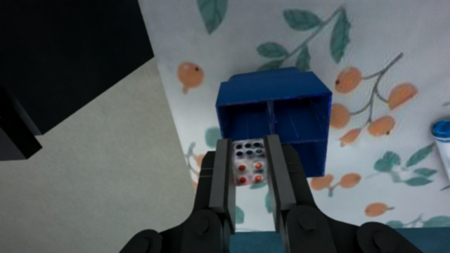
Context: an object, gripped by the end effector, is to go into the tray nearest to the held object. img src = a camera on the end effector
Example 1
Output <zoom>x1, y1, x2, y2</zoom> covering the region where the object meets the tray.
<zoom>180, 80, 290, 190</zoom>
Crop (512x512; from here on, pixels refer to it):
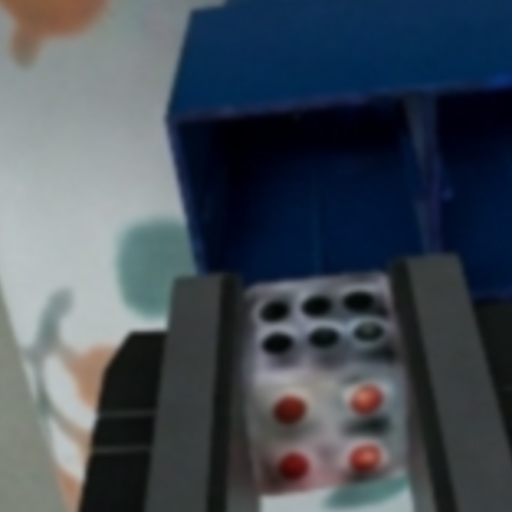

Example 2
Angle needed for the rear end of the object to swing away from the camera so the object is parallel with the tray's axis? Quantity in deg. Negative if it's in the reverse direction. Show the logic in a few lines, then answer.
If it were straight, the object would be seen about 39° from end-on
It's seen about 40° from end-on
Its rear end leans 40 - 39 = 1° away from the camera, so its leading end points towards the camera
Answer: -1

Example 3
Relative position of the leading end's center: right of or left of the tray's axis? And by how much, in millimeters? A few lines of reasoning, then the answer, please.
Leading end at x=320, y=332, tray at x=311, y=213
Gap along the axis ≈ 17.8 mm
Pushed straight in, it lands at x=315, y=243
Its miss has a component of 2.8 px right
Scale that way ≈ 7.99 px/mm
Offset = 2.8 / 7.99 = 0.4 mm
Answer: Right, 0.4 mm

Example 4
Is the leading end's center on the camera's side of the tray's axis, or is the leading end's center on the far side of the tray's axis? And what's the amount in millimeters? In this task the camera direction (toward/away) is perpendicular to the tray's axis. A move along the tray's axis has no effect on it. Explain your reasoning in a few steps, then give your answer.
Leading end at x=320, y=332, tray at x=311, y=213
Gap along the axis ≈ 17.8 mm
Pushed straight in, it lands at x=315, y=243
Its miss has a component of 29.7 px away from the camera
Scale that way ≈ 6.66 px/mm
Offset = 29.7 / 6.66 = 4.5 mm
Answer: Far side, 4.5 mm

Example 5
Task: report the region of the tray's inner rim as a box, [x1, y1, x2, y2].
[177, 95, 434, 314]

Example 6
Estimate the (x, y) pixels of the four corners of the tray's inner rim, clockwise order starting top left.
x=177, y=123, x=424, y=95, x=434, y=296, x=215, y=314

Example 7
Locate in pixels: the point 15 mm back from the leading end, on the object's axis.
x=325, y=430

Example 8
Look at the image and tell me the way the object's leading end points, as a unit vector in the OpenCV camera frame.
[0.06, -0.54, 0.84]

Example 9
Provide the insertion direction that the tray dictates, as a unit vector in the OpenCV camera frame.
[0.07, -0.53, 0.84]

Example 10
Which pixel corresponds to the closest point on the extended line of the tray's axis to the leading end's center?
x=315, y=300
